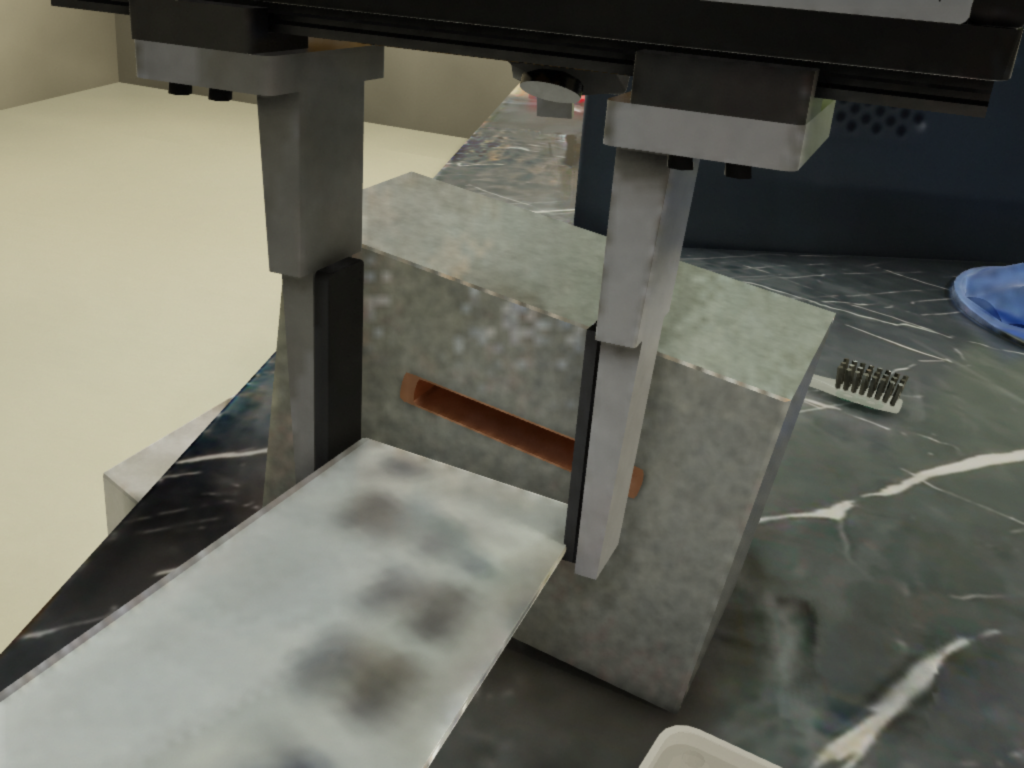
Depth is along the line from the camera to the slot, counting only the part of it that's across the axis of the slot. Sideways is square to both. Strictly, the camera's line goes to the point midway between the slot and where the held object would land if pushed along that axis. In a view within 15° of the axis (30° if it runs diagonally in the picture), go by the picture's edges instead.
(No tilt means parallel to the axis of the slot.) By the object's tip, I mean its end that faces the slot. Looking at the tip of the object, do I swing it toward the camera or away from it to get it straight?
Toward
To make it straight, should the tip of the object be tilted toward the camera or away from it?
The tip should be tilted 6° toward the camera.
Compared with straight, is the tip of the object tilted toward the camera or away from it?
The tip is tilted 6° away from the camera.
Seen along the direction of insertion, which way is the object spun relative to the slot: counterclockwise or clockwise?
It's spun counterclockwise.
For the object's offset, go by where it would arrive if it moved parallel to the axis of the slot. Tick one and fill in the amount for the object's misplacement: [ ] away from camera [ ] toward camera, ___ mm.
Toward camera, 4.2 mm
